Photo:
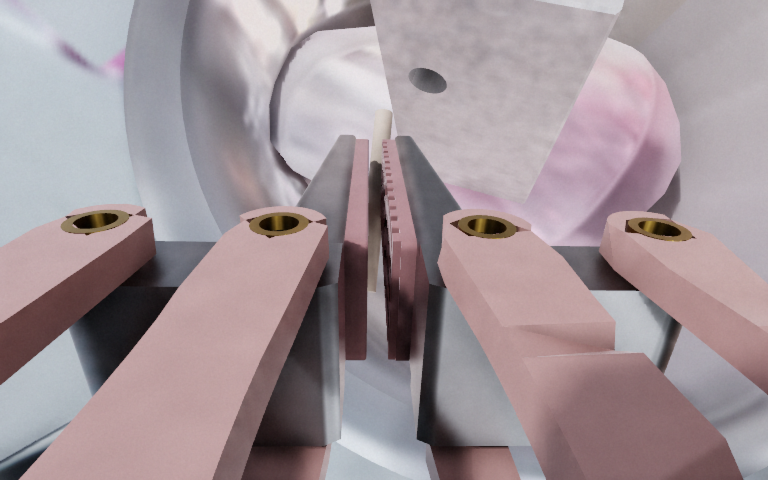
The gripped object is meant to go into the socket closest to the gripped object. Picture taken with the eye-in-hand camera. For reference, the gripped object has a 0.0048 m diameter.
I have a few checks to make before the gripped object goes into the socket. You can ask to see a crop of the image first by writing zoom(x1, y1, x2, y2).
zoom(320, 60, 500, 240)
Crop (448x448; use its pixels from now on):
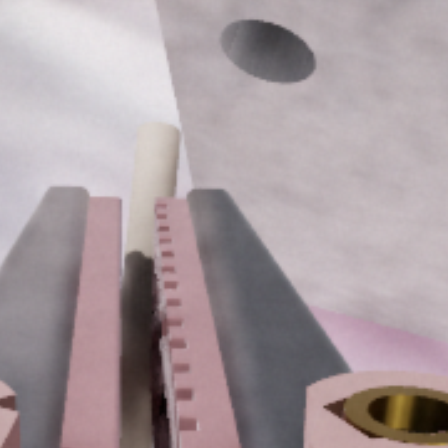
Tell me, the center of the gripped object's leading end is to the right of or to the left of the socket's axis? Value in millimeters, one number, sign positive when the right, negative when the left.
-8
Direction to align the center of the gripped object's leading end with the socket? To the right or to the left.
right
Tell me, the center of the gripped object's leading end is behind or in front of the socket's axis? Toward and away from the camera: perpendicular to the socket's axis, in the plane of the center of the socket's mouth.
behind
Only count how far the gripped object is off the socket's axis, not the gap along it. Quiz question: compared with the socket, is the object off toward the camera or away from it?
Away from it
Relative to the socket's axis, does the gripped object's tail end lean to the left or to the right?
right
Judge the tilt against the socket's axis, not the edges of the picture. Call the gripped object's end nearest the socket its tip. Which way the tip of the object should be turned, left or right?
It should be turned to the right.
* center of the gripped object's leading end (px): [159, 132]
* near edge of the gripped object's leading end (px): [162, 122]
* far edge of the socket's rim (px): [256, 77]
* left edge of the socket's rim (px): [220, 33]
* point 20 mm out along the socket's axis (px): [203, 226]
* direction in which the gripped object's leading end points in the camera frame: [0.09, -0.98, 0.20]
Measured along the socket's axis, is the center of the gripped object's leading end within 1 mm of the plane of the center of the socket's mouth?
no
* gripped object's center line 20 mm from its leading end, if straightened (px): [95, 297]
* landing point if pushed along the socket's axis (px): [181, 73]
